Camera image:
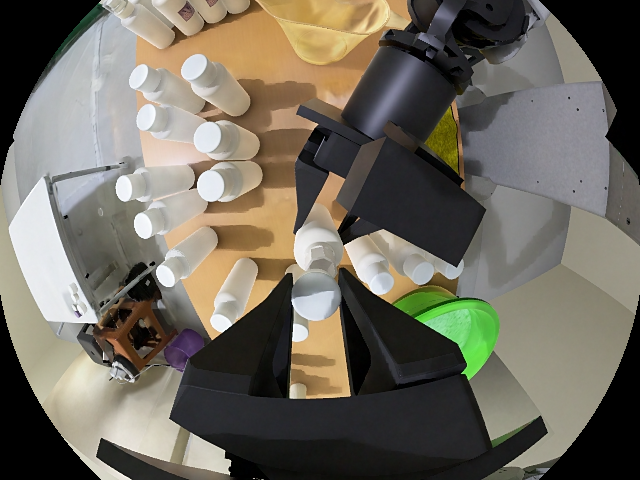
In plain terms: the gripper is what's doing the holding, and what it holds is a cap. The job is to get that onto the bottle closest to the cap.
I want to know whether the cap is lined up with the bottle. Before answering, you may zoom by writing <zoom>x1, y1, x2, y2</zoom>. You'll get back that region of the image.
<zoom>270, 230, 370, 330</zoom>
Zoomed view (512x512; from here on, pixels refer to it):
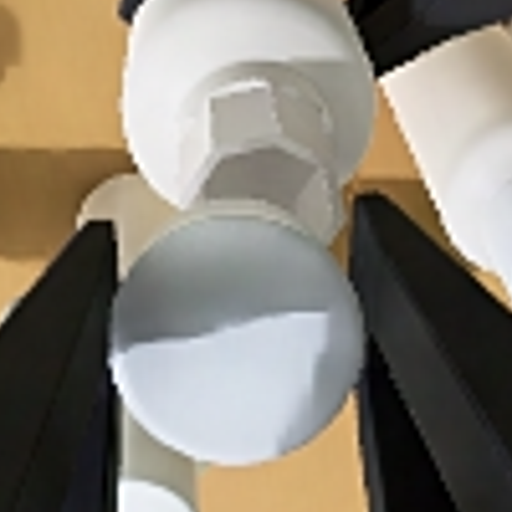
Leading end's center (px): (233, 306)
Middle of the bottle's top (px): (264, 210)
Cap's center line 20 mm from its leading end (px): (236, 338)
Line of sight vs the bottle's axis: 28.1 degrees
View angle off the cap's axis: 9.0 degrees
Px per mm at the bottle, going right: 8.5
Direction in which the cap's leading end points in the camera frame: [-0.03, 0.07, 1.00]
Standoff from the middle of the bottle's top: 0.8 cm
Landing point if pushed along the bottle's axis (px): (230, 270)

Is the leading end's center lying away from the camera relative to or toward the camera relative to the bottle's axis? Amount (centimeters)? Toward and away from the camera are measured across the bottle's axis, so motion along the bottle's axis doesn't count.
Away, 0.8 cm

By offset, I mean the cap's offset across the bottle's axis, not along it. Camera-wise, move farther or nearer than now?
Nearer

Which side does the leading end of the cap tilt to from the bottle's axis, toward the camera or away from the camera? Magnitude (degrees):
Away, 23.7 degrees

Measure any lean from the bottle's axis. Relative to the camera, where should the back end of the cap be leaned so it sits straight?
Away from the camera

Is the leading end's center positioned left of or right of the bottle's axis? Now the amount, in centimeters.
Left, 0.5 cm

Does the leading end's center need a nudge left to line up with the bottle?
No
